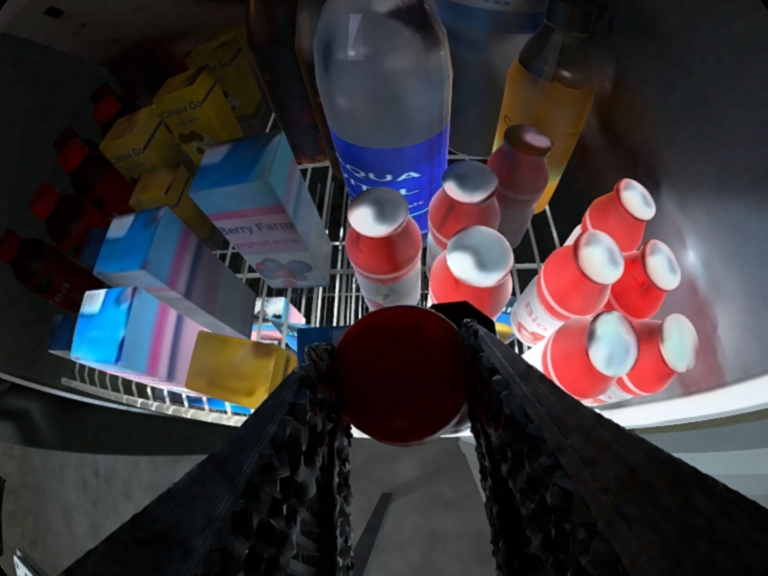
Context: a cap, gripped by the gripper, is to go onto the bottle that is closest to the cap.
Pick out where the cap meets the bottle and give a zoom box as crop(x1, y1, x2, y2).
crop(260, 260, 560, 560)
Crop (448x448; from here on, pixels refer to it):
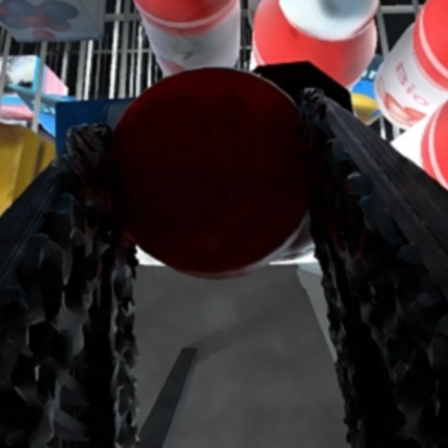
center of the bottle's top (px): [290, 122]
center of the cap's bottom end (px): [217, 184]
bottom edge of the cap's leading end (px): [217, 279]
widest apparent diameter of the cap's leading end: 189 px
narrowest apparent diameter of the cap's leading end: 182 px
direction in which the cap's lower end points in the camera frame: [0.13, 0.45, 0.89]
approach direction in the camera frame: [0.09, 0.40, 0.91]
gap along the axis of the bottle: 4 mm
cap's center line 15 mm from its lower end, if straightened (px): [213, 170]
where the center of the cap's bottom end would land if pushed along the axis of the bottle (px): [217, 187]
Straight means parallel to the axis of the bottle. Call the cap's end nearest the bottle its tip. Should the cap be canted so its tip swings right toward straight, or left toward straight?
Left
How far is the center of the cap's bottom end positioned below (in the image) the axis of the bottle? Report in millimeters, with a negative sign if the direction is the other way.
11
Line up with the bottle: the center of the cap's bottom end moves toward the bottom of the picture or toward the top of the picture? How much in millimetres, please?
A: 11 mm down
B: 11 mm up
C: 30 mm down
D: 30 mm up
B
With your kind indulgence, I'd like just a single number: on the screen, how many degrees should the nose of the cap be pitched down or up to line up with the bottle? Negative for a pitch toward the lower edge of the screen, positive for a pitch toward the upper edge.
+3°
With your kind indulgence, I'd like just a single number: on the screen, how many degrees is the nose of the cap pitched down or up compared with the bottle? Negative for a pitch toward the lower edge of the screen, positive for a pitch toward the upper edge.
-3°
